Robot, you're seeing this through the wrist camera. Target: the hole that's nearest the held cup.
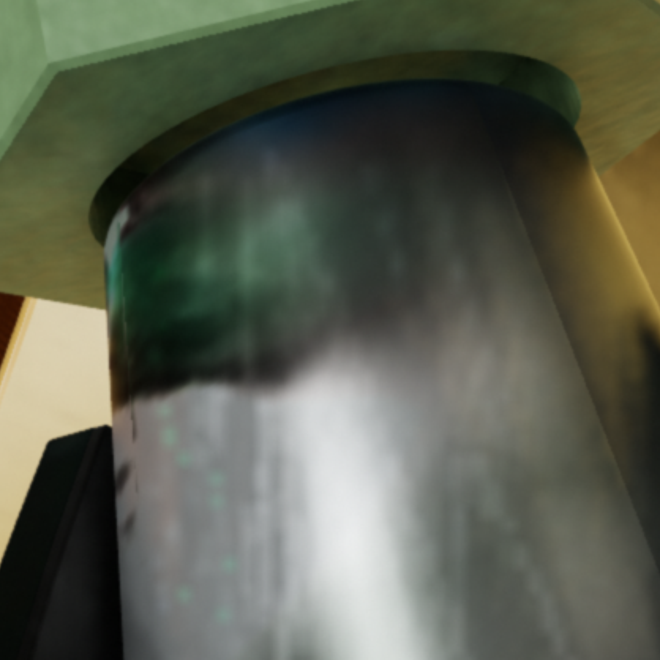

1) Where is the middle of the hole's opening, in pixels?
x=341, y=173

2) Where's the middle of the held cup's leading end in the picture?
x=344, y=196

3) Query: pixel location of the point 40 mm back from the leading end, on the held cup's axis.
x=434, y=555

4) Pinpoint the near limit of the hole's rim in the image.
x=314, y=70

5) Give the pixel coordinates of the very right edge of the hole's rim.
x=581, y=108

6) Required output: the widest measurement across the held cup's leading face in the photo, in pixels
480 px

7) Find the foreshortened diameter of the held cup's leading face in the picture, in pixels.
204 px

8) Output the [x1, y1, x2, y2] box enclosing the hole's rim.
[90, 50, 579, 270]

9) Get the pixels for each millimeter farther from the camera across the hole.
3.2

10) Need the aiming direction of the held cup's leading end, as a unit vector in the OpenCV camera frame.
[-0.25, -0.84, 0.49]

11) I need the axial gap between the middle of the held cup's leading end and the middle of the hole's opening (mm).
2.9 mm

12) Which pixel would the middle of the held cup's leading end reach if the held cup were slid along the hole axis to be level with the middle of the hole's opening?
x=337, y=172

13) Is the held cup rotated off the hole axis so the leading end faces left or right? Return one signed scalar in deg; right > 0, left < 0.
0.7

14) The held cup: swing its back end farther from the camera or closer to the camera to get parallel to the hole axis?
Farther

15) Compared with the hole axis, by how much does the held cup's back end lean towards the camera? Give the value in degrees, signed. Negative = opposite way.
4.8

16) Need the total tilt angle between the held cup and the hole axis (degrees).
4.8 deg
